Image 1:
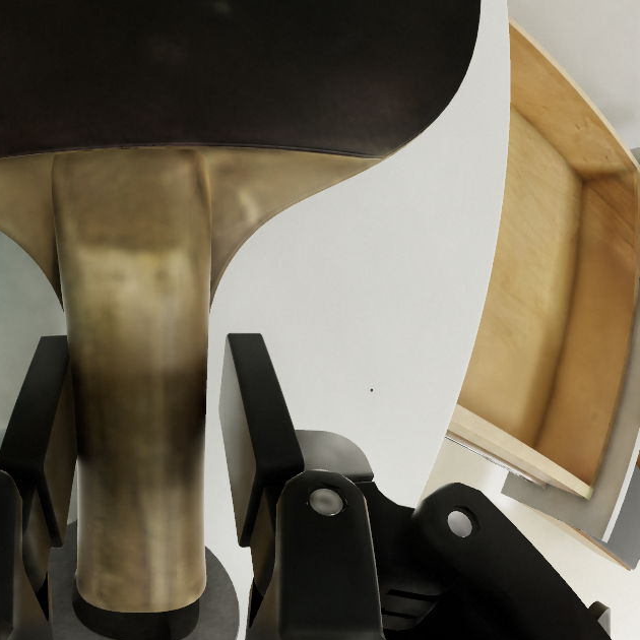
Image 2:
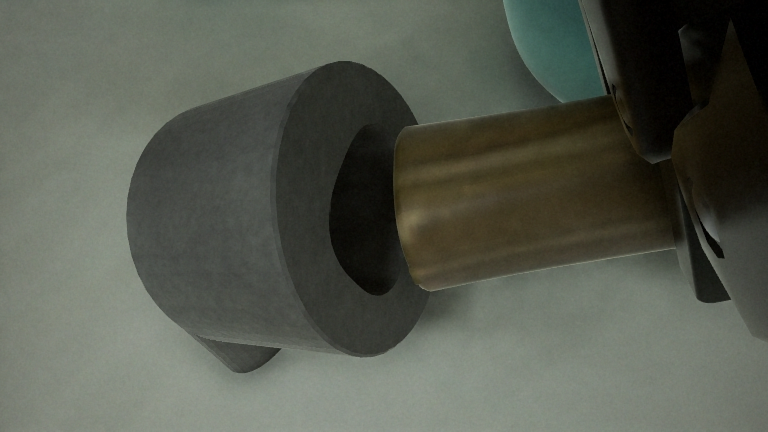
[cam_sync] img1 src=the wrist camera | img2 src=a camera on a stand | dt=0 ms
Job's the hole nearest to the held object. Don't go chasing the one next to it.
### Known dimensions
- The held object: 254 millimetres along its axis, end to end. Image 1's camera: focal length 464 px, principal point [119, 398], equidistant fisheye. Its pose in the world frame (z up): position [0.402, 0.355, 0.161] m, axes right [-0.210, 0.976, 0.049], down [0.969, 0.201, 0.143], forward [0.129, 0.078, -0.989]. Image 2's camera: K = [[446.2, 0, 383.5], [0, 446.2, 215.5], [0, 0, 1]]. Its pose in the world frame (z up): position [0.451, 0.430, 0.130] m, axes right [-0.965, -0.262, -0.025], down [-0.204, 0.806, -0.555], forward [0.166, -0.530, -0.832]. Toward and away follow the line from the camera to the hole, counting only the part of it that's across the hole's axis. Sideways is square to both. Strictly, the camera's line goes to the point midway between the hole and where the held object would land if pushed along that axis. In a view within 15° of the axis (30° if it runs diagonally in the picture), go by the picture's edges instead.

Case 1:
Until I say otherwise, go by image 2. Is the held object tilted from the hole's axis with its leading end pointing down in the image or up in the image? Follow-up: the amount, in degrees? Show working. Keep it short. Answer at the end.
Leading end at [409, 208]
30 mm back along its center line: [562, 181]
If it were straight, that would be at [563, 194]
The difference has a component of 13.1 px up in the image
At about 5.56 px/mm, that's 13.1 / 5.56 = 2.4 mm
Its rear end leans asin(2.4 / 30) = 5° that way, so its leading end points down in the image
Answer: 5° down
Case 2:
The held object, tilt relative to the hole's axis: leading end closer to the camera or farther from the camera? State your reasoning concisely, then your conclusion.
If it were straight, the held object would be seen about 61° from end-on
It's seen about 79° from end-on
Its rear end leans 79 - 61 = 18° farther from the camera, so its leading end points closer to the camera
Answer: closer
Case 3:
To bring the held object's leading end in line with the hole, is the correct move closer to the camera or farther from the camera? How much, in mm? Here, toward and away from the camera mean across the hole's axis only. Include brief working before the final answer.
Image 2: leading end at [409, 208], hole at [379, 207]
Image 1: leading end at [141, 578], hole at [137, 595]
Let g be the gap along the axis, d the offset away from image 2's camera, and s the offset downward in image 2
s ≈ 0.8 mm
In image 2 it looks 6.0 mm out along the axis: 0.84 g + 0.54 d = 6.0
In image 1 it looks -1.0 mm across the axis (right is positive): -0.87 d + 0.5 s = -1.0
Solving: g = 6.1 mm, d = 1.6 mm
Answer: 1.6 mm closer
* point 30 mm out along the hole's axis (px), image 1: [169, 529]
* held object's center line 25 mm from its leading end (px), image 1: [140, 504]
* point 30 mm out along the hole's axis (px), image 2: [523, 193]
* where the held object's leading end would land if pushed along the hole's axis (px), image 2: [384, 210]
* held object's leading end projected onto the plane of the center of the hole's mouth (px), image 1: [136, 589]
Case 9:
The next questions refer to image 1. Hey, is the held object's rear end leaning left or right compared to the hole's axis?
left
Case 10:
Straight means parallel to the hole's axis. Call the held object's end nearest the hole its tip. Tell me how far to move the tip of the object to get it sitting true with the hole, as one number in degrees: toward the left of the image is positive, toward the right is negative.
17°
